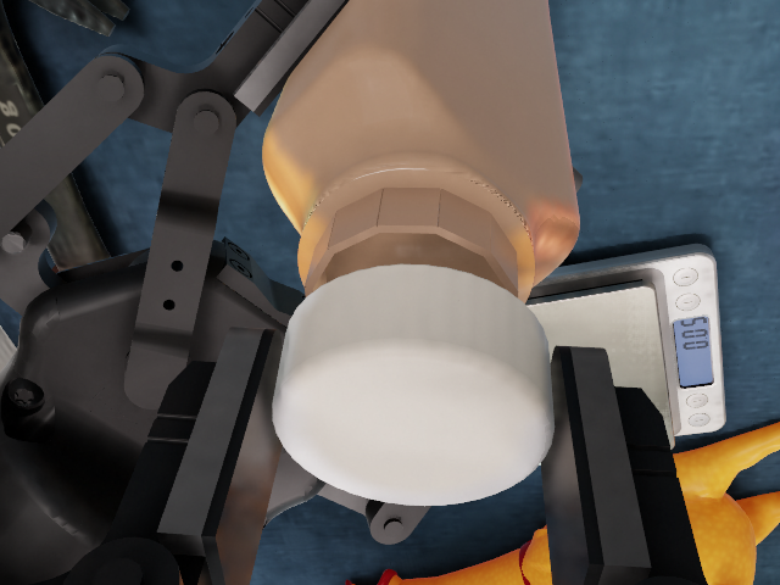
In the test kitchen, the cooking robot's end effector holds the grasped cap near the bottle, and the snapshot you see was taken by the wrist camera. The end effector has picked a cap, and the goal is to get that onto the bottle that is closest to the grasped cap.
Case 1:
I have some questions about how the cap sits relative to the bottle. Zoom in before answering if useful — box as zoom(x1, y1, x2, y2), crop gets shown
zoom(170, 120, 600, 550)
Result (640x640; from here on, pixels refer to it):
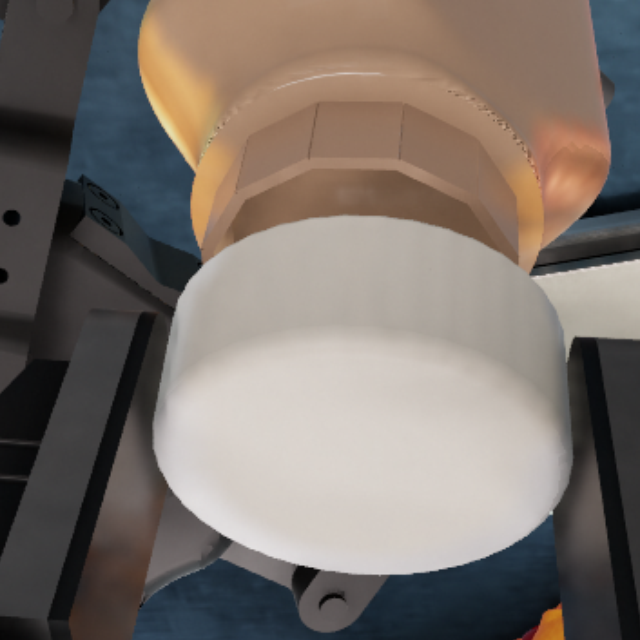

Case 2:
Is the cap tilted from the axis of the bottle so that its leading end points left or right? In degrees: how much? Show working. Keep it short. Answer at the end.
Leading end at (368, 350)
10 mm back along its center line: (362, 429)
If it were straight, that would be at (362, 422)
The difference has a component of 1.2 px right
At about 10.19 px/mm, that's 1.2 / 10.19 = 0.1 mm
Its back end leans asin(0.1 / 10) = 1° that way, so its leading end points left
=> left, 1°

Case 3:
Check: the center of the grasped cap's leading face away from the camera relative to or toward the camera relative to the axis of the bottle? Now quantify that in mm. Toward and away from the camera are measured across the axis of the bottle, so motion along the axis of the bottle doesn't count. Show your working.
Leading end at (368, 350), bottle at (359, 285)
Gap along the axis ≈ 9.7 mm
Pushed straight on, it lands at (373, 288)
Its miss has a component of 1.4 px away from the camera
Scale that way ≈ 6.75 px/mm
Offset = 1.4 / 6.75 = 0.2 mm
=> away, 0.2 mm

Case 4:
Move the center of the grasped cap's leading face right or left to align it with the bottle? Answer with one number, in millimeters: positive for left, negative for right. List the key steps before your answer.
Leading end at (368, 350), bottle at (359, 285)
Gap along the axis ≈ 9.7 mm
Pushed straight on, it lands at (373, 288)
Its miss has a component of 14.5 px right
Scale that way ≈ 9.08 px/mm
Offset = 14.5 / 9.08 = 1.6 mm
=> 1.6

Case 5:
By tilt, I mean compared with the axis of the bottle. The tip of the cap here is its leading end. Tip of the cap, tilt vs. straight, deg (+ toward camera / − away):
7°

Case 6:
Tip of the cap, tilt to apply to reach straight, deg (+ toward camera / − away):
-7°
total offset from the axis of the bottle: 1.6 mm
